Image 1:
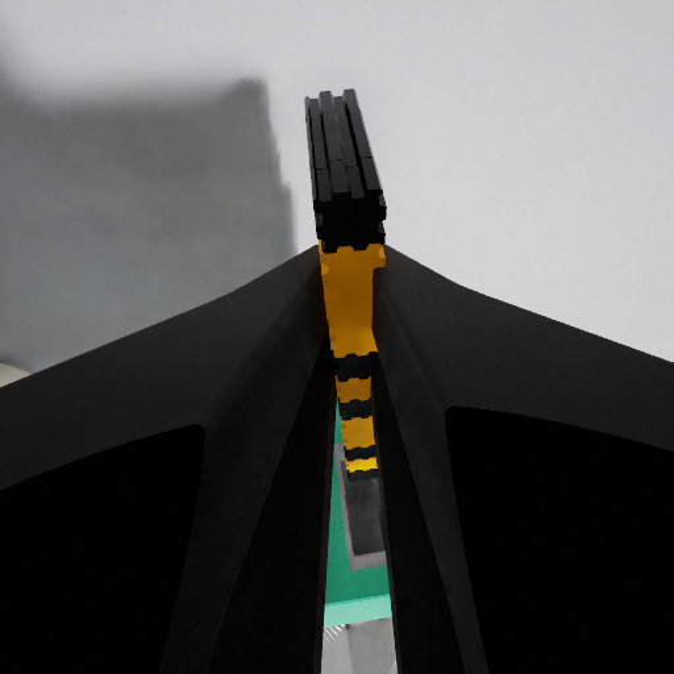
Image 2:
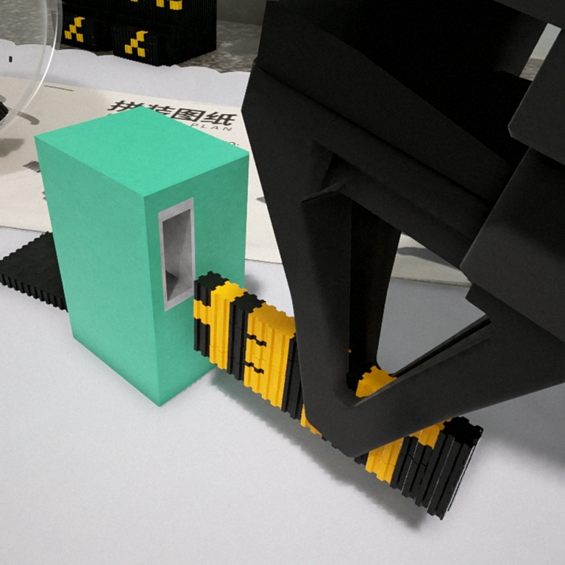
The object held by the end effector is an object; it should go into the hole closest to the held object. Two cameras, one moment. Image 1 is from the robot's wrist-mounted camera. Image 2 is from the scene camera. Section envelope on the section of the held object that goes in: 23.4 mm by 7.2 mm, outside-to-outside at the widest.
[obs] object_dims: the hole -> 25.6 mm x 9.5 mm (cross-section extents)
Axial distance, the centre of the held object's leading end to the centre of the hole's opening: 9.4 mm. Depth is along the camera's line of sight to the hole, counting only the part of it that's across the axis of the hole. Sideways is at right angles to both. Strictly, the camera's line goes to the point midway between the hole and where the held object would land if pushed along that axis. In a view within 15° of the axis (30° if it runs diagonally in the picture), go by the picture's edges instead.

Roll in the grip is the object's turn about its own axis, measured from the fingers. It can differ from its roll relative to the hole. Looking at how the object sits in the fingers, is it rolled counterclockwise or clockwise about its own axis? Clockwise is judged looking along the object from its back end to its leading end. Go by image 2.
counterclockwise
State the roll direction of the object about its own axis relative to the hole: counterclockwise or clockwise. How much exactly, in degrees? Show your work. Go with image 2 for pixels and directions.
Across its leading end, its midline runs from x=191, y=315 to x=210, y=305
Matched to the hole, that would run from x=191, y=316 to x=210, y=304
So it's rolled about 2° clockwise
=> 2° clockwise
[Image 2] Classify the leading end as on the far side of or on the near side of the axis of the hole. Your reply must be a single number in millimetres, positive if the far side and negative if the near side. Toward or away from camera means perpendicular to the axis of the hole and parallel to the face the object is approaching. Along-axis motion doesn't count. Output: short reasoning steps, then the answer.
Image 2: leading end at x=201, y=310, hole at x=178, y=256
Image 1: leading end at x=357, y=435, hole at x=363, y=498
Let g be the gap along the axis, d the offset away from image 2's camera, and s the offset downward in image 2
s ≈ 9.0 mm
In image 2 it looks 12.7 mm out along the axis: 0.78 g + 0.63 d - 0.02 s = 12.7
In image 1 it looks -0.4 mm across the axis (right is positive): -0.73 d + 0.68 s = -0.4
Solving: g = 9.3 mm, d = 8.9 mm
=> 8.9
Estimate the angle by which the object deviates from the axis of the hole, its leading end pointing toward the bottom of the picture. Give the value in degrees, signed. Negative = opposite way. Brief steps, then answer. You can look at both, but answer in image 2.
Leading end at x=201, y=310
50 mm back along its center line: x=353, y=408
If it were straight, that would be at x=353, y=409
The difference has a component of 1.0 px toward the top of the picture
At about 4.43 px/mm, that's 1.0 / 4.43 = 0.2 mm
Its back end leans asin(0.2 / 50) = 0° that way
=> 0
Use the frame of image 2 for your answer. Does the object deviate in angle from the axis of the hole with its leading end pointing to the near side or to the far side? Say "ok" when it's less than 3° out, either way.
ok
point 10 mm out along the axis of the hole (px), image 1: x=362, y=484
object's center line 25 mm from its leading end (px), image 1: x=355, y=384
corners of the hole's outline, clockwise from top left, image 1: x=338, y=453, x=372, y=448, x=392, y=550, x=352, y=556
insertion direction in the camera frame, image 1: [0.07, 0.63, 0.77]
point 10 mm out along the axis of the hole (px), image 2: x=204, y=272
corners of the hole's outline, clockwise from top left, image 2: x=162, y=221, x=190, y=208, x=192, y=287, x=167, y=301
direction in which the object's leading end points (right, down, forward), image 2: [-0.76, -0.42, 0.50]
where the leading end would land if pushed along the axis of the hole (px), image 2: x=177, y=295
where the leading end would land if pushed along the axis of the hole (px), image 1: x=358, y=451
